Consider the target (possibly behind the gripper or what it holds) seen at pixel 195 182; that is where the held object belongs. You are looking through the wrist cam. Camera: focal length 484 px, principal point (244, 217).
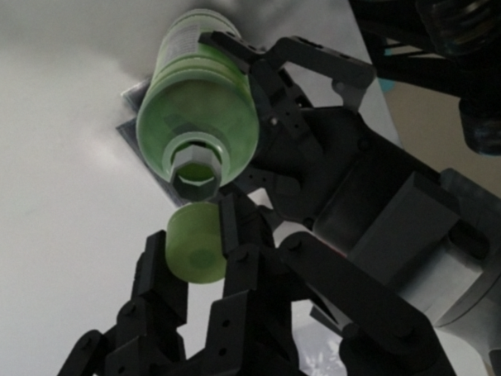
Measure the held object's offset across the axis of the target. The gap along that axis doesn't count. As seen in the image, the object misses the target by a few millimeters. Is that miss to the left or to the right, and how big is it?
To the right, 3.8 mm
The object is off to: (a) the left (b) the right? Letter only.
b
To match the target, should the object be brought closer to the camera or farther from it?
Closer
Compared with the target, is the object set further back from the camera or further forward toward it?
Further back
